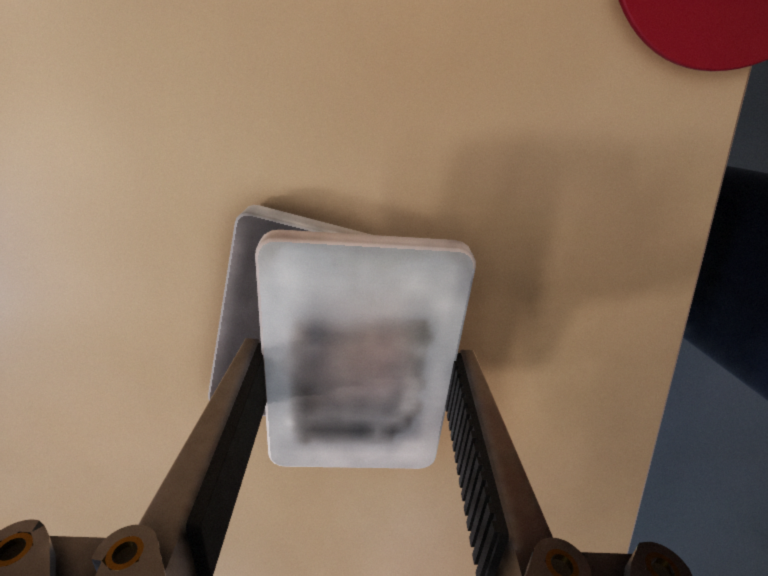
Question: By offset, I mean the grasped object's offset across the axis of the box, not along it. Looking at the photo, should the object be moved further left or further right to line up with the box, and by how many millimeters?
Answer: Further left, 23.7 mm

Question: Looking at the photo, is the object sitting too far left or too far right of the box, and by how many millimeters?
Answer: Too far right, 23.7 mm

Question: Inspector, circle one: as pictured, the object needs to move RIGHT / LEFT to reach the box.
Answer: Left

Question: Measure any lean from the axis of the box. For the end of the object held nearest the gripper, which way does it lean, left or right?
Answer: right

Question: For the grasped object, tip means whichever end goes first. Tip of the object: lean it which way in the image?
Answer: Right

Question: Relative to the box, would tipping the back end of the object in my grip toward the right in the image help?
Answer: No

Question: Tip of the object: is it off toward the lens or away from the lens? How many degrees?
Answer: Toward the lens, 6.4°

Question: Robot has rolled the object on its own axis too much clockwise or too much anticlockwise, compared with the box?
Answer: anticlockwise

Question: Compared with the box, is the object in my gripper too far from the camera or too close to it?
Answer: It's too close to the camera.

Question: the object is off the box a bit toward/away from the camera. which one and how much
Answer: toward, 8.3 mm

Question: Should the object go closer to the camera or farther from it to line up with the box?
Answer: Farther
